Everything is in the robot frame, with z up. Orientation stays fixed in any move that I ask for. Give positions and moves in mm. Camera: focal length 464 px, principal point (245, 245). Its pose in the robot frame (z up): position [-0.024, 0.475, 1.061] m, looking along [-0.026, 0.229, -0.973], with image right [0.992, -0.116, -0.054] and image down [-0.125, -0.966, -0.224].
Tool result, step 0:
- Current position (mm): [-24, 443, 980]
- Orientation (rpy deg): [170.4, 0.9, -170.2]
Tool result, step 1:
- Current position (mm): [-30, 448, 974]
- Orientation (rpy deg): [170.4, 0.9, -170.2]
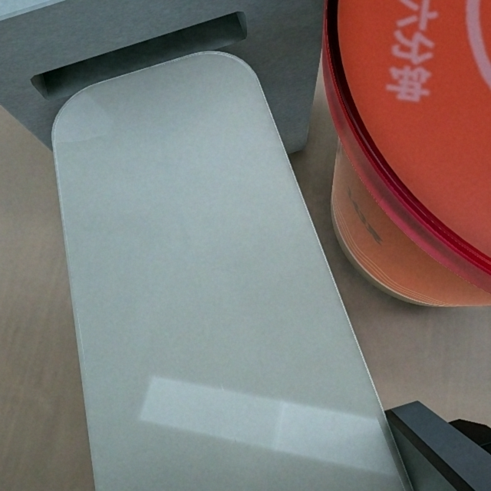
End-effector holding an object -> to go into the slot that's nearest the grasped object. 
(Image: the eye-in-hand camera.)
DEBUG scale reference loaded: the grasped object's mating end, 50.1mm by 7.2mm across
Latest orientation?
[170.4, 0.9, -170.2]

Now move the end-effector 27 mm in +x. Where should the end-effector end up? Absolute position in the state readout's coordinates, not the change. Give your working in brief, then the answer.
Now at [-30, 448, 974]
Move by [27, 0, 0]
x: -30 + 27 = -3
y: 448 + 0 = 448
z: 974 + 0 = 974
So: [-3, 448, 974]

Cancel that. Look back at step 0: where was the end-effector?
[-24, 443, 980]
